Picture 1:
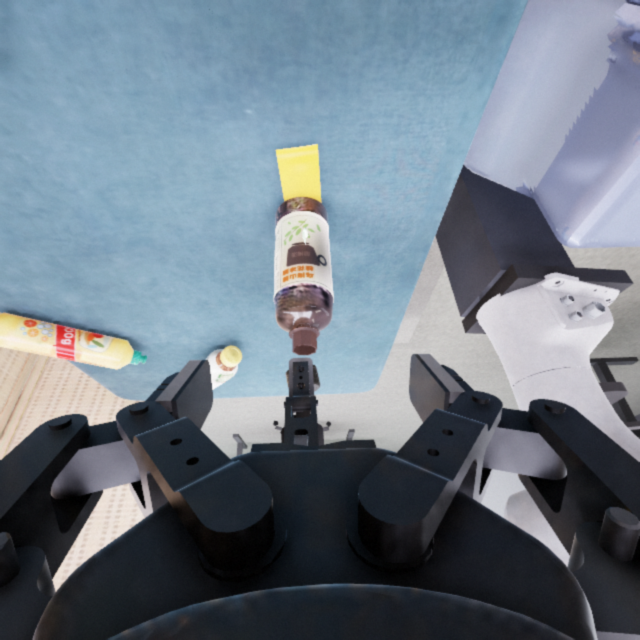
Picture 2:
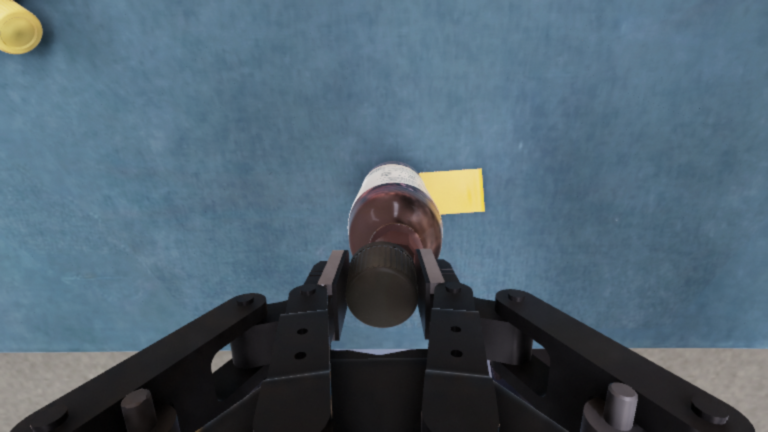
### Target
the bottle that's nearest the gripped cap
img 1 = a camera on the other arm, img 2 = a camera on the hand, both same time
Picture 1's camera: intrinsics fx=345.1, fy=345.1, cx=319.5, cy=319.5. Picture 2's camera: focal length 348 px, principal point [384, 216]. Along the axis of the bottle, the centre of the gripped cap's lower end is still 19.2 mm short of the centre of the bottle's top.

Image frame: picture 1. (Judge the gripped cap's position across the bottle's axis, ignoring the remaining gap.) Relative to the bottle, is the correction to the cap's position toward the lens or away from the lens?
Toward the lens

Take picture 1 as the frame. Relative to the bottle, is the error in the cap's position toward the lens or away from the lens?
Away from the lens

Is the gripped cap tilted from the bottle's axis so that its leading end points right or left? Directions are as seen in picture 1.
left
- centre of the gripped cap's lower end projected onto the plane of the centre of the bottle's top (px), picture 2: [383, 256]
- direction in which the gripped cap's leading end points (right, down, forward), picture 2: [0.01, -0.42, 0.91]
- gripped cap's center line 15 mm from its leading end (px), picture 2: [382, 292]
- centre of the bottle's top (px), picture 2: [396, 263]
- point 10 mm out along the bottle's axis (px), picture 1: [304, 359]
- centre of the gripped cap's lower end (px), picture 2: [382, 271]
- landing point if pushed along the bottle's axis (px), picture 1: [300, 353]
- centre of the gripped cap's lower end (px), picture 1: [301, 371]
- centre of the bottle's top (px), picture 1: [304, 350]
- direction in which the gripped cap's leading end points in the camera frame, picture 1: [-0.23, -0.82, 0.52]

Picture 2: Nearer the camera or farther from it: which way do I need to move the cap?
Farther from it.

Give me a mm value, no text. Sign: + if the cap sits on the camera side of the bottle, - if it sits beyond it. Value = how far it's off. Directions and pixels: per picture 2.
3.9
